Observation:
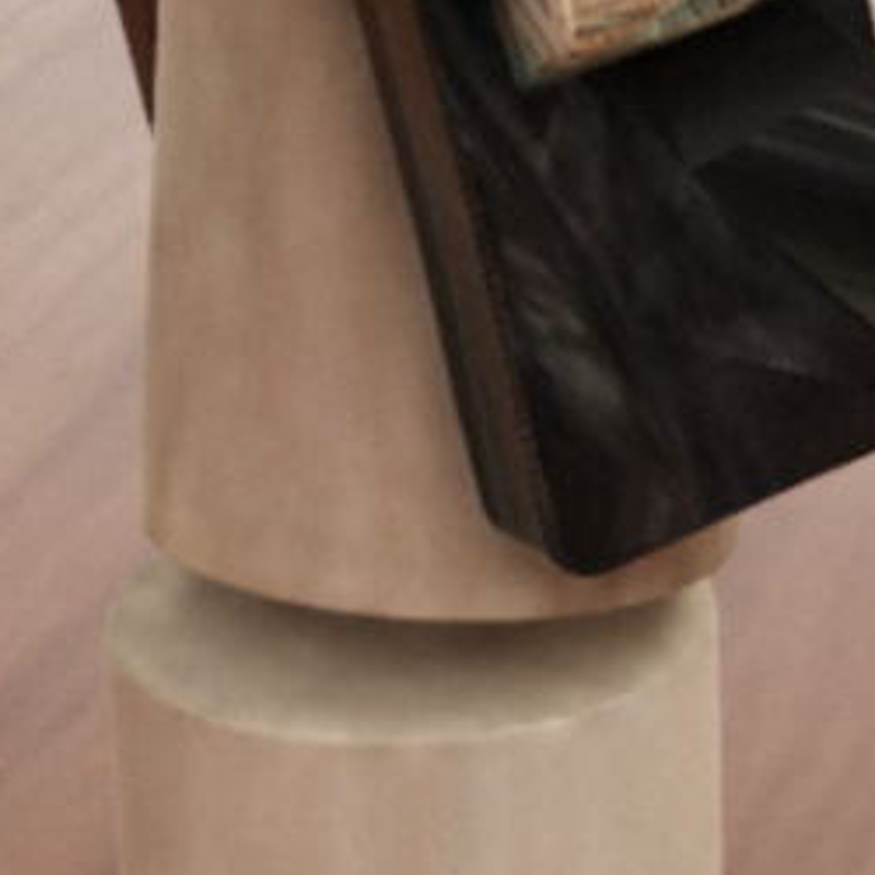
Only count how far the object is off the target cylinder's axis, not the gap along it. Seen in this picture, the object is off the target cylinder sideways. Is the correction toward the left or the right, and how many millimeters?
Toward the left, 1.4 mm
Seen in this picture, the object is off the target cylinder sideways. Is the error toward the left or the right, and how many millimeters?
Toward the right, 1.4 mm
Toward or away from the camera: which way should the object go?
Toward the camera
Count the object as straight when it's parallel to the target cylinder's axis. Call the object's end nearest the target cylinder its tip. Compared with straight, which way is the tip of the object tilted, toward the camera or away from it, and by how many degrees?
Toward the camera, 5°
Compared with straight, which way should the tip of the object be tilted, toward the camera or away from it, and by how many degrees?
Away from the camera, 5°
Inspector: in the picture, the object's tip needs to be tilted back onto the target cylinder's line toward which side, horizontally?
Right
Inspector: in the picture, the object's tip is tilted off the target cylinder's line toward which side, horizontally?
Left
